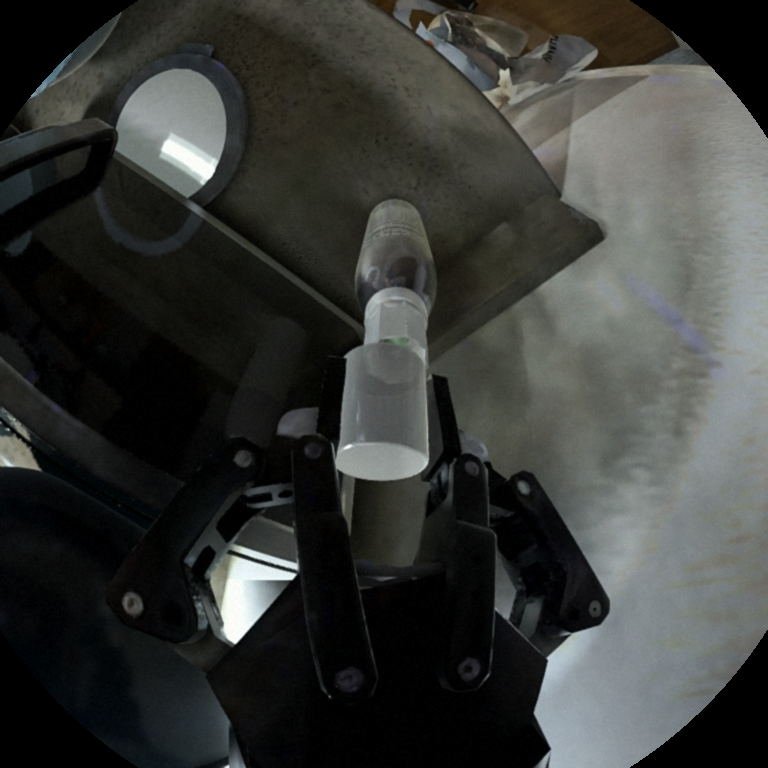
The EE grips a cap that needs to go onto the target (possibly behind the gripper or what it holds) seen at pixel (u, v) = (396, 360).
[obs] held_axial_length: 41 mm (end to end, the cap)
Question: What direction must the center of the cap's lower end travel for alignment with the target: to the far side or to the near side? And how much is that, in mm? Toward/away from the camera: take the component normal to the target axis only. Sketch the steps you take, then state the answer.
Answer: Leading end at (382, 372), target at (396, 360)
Gap along the axis ≈ 9.2 mm
Pushed straight on, it lands at (382, 358)
Its miss has a component of 2.1 px to the near side
Scale that way ≈ 1.72 px/mm
Offset = 2.1 / 1.72 = 1.2 mm
Final answer: Far side, 1.2 mm
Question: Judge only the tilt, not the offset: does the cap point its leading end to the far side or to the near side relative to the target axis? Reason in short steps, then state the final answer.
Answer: If it were straight, the cap would be seen about 44° from end-on
It's seen about 50° from end-on
Its rear end leans 50 - 44 = 6° to the far side, so its leading end points to the near side
Final answer: Near side
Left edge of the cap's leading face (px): (339, 372)
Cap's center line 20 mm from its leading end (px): (381, 413)
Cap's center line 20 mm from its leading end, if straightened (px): (380, 410)
